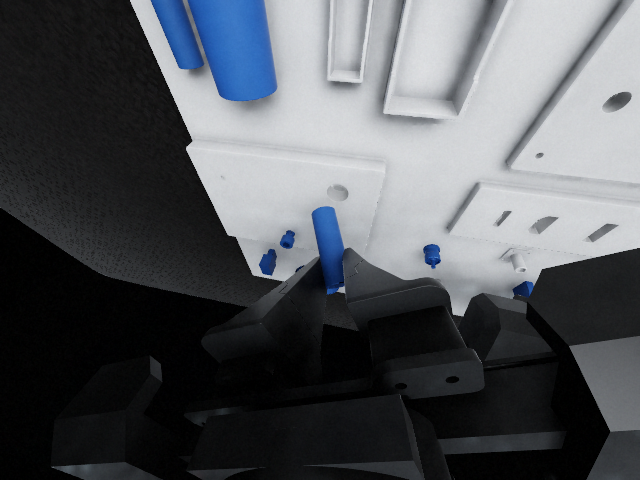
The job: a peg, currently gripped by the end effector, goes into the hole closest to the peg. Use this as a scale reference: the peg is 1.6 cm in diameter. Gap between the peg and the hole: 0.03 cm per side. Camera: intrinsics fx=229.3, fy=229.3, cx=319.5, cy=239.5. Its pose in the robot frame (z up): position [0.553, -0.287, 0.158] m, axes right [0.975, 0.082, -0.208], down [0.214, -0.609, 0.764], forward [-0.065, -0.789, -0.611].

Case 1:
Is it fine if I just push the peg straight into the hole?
Not yet. Tilt the peg's tail end 25° left and 14° closer to the camera, pivoting on its leading end. Move the peg 6.4 mm right and 8.0 mm farther from the camera. Then push it straight in.
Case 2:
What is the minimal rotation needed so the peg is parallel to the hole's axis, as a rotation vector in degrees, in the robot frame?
[-15, -24, 0]
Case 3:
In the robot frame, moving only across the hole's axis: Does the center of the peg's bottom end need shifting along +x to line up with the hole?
yes
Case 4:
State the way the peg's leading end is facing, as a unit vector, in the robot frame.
[-0.40, 0.26, -0.88]
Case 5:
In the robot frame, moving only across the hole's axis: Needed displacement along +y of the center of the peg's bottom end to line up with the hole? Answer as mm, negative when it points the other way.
-8.5
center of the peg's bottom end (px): (323, 212)
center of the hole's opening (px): (337, 193)
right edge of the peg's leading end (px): (334, 210)
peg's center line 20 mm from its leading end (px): (329, 239)
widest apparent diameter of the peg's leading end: 24 px
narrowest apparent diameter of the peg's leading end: 11 px
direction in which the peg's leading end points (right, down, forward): [-0.19, -0.91, 0.36]
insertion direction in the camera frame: [0.21, -0.76, 0.61]
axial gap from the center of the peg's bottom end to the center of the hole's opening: 31.2 mm
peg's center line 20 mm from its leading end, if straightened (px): (316, 234)
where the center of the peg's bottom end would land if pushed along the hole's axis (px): (331, 183)
